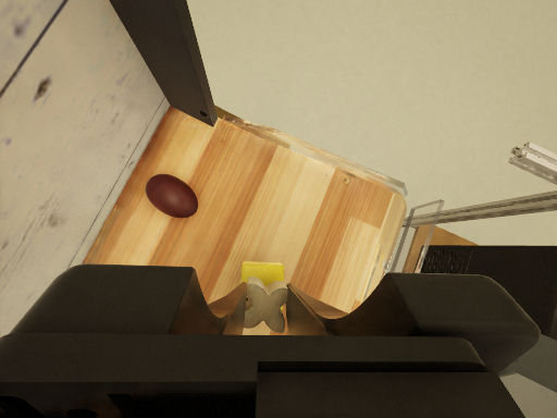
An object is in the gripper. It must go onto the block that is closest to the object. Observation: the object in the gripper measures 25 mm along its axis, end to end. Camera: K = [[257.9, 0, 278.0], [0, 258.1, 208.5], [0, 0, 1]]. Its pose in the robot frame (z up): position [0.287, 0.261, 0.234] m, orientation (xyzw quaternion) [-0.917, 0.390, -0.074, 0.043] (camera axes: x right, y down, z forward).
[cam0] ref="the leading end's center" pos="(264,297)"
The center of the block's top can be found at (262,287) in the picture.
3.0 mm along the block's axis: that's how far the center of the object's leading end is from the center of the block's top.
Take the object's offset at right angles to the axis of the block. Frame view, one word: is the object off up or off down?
down
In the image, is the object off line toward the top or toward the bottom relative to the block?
Toward the bottom
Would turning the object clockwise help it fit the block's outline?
No.
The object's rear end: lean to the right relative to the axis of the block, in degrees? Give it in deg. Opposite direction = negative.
-0.9
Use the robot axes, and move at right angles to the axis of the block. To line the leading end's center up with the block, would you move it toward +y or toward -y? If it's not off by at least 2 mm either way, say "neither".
+y
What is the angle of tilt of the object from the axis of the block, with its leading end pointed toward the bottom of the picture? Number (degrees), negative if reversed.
-1.0
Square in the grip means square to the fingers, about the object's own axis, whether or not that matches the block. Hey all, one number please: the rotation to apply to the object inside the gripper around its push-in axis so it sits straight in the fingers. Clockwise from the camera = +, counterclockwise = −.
-6.8°
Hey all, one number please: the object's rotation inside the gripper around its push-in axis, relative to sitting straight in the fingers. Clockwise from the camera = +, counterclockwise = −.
6.8°
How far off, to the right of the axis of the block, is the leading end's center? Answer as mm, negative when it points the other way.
+1
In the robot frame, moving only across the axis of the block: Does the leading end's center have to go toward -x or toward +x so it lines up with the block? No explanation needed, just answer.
+x
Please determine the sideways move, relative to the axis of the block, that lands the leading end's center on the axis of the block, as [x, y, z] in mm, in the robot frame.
[3.6, 4.7, 0.0]
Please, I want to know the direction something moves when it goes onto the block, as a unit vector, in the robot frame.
[0.00, 0.00, -1.00]
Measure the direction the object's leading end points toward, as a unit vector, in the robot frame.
[0.02, 0.00, -1.00]
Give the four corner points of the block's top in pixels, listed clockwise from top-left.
(242,264), (284,265), (283,311), (239,310)
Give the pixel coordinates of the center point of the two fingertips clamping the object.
(264,288)
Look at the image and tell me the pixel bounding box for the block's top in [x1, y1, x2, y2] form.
[239, 264, 284, 311]
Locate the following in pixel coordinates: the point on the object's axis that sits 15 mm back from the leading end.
(264,303)
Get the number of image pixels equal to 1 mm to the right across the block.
1.5
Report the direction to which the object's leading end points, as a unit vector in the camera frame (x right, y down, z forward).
[-0.09, 0.12, 0.99]
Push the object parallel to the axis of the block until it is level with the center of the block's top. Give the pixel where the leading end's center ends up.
(263,296)
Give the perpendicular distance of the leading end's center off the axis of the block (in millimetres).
6
